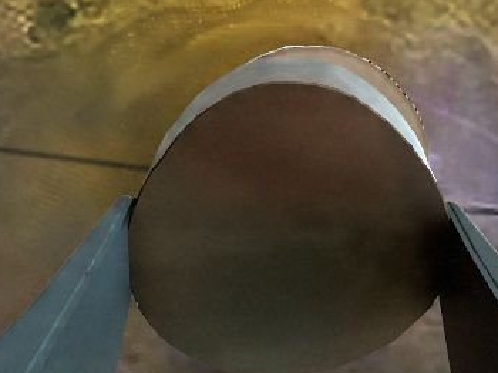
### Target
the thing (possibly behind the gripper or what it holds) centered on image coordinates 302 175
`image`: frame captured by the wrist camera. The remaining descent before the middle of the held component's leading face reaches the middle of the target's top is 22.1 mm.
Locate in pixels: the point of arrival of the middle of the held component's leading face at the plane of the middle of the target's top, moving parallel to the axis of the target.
(286, 175)
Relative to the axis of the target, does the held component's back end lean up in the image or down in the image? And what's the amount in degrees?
down, 14 degrees
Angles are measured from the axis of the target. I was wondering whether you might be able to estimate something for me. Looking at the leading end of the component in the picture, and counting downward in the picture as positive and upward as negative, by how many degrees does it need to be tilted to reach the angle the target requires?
+14°
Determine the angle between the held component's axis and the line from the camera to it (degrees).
30 degrees
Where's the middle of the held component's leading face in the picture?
(287, 198)
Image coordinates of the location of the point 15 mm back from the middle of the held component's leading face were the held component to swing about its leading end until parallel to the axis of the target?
(289, 218)
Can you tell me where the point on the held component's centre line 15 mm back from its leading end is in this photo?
(287, 236)
